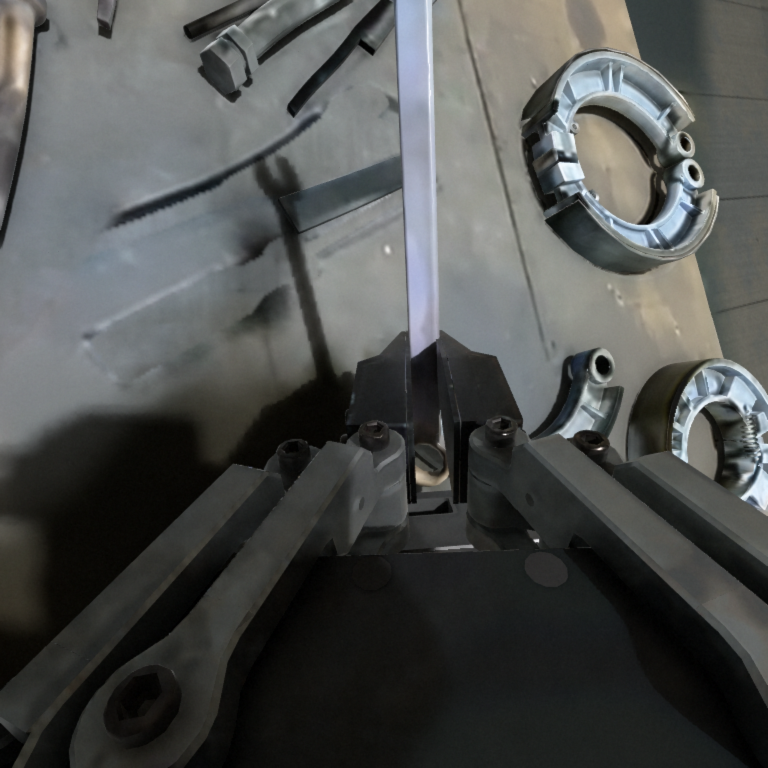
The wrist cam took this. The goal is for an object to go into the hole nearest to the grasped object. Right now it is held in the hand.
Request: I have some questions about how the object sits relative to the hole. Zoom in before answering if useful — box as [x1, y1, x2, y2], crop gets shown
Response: [300, 260, 590, 550]
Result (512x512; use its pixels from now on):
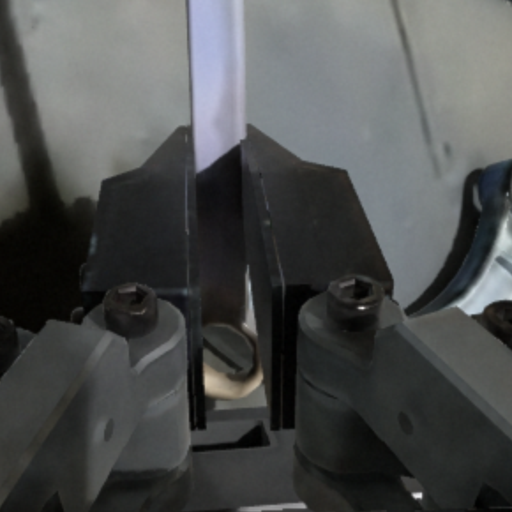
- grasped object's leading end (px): (223, 392)
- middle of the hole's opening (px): (210, 436)
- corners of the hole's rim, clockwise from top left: (152, 427), (261, 418), (271, 446), (155, 455)
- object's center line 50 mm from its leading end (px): (216, 108)
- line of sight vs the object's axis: 61°
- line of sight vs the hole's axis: 59°
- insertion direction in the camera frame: [0.05, 0.96, 0.26]
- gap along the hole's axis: 8.7 mm
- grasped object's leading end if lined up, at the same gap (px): (208, 392)
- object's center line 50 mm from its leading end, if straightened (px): (214, 107)
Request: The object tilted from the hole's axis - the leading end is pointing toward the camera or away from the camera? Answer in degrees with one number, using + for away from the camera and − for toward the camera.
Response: +1
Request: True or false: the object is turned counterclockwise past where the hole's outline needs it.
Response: False
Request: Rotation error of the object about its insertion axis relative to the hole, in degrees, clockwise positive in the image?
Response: +21
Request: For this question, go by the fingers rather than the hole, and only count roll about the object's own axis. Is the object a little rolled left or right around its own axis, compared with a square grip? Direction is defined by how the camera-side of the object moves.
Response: left
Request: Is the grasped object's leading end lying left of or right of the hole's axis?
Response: right
